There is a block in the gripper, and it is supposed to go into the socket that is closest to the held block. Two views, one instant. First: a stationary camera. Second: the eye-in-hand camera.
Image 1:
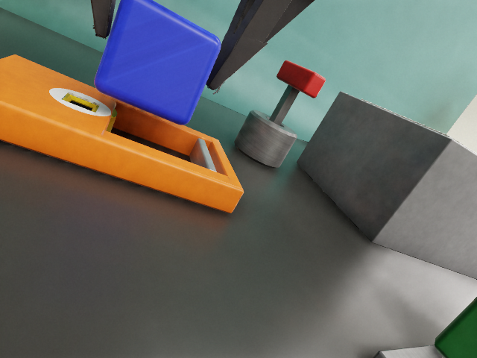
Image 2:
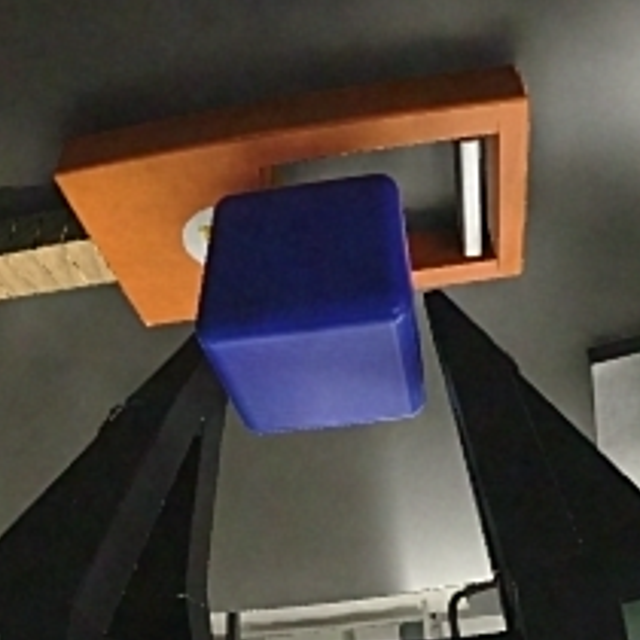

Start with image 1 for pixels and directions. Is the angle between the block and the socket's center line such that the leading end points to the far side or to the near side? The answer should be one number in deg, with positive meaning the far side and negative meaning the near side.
-4
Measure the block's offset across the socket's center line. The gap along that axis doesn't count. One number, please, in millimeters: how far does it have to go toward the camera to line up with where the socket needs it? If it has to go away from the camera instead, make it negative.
+3 mm
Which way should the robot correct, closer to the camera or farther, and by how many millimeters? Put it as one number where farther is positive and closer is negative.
-3 mm
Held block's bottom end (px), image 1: (141, 103)
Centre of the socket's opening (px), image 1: (168, 136)
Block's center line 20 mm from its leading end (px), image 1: (157, 62)
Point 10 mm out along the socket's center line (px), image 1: (177, 118)
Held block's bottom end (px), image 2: (318, 240)
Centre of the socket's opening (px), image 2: (388, 217)
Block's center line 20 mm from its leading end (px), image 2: (318, 304)
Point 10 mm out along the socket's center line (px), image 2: (391, 247)
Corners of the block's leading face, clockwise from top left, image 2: (216, 192), (391, 166), (408, 283), (257, 302)
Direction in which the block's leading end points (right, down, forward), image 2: [-0.06, -0.73, 0.68]
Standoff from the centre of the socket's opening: 9 mm
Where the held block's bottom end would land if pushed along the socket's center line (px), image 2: (317, 213)
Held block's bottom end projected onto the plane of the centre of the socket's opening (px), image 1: (135, 119)
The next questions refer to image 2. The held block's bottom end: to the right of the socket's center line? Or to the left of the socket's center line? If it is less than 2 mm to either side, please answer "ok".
Left
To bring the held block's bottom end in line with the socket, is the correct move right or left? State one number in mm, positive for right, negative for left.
17
